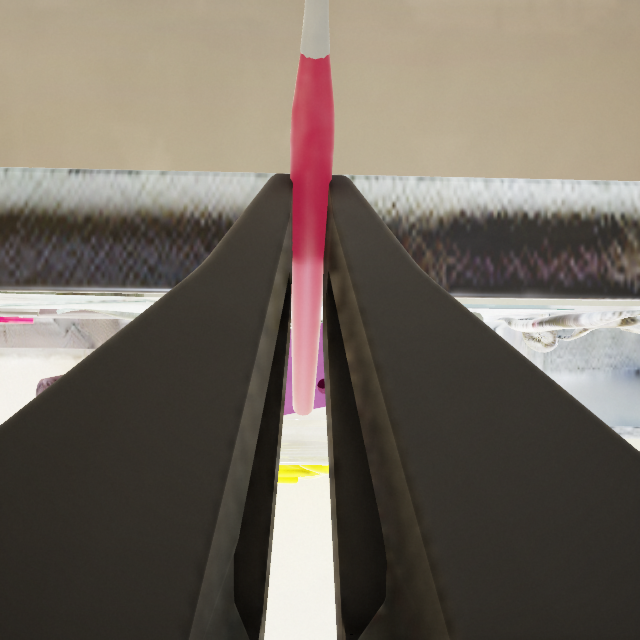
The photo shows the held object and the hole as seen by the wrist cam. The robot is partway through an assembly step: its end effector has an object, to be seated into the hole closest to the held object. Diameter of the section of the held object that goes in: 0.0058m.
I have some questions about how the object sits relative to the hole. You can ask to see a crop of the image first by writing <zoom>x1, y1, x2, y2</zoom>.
<zoom>240, 360, 390, 510</zoom>
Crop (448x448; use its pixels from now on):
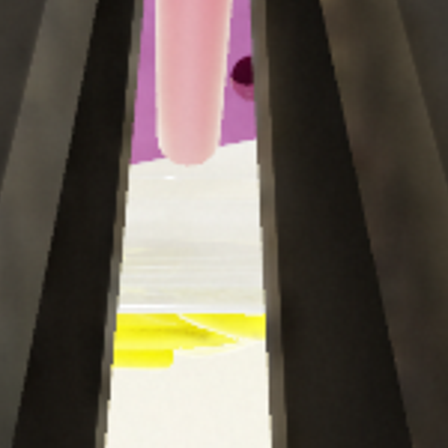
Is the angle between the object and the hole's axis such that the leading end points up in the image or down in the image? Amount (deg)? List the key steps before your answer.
Leading end at [188, 141]
20 mm back along its center line: [192, 33]
If it were straight, that would be at [191, 180]
The difference has a component of 141.0 px up in the image
At about 12.99 px/mm, that's 141.0 / 12.99 = 10.9 mm
Its rear end leans asin(10.9 / 20) = 33° that way, so its leading end points down in the image
Answer: 33 deg down
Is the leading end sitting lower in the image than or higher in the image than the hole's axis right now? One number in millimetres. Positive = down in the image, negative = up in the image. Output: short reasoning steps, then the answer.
Leading end at [188, 141], hole at [254, 78]
Gap along the axis ≈ 76.4 mm
Pushed straight in, it lands at [183, 59]
Its miss has a component of 18.6 px up in the image
Scale that way ≈ 7.37 px/mm
Offset = 18.6 / 7.37 = 2.5 mm
Answer: -2.5
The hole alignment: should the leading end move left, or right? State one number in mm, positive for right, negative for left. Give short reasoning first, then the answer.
Leading end at [188, 141], hole at [254, 78]
Gap along the axis ≈ 76.4 mm
Pushed straight in, it lands at [183, 59]
Its miss has a component of 71.3 px left
Scale that way ≈ 7.35 px/mm
Offset = 71.3 / 7.35 = 9.7 mm
Answer: 9.7
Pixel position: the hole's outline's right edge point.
[278, 78]
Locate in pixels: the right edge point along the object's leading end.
[219, 141]
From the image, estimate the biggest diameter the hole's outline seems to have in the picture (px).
48
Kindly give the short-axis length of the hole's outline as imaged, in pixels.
46
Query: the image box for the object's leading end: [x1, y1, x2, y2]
[158, 113, 218, 170]
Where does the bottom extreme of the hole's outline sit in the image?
[254, 102]
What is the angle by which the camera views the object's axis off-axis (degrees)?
25
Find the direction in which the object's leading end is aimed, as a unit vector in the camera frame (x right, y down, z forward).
[-0.04, 0.56, 0.83]
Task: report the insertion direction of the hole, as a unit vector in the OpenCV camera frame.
[-0.04, 0.02, 1.00]
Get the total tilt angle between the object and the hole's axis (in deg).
33
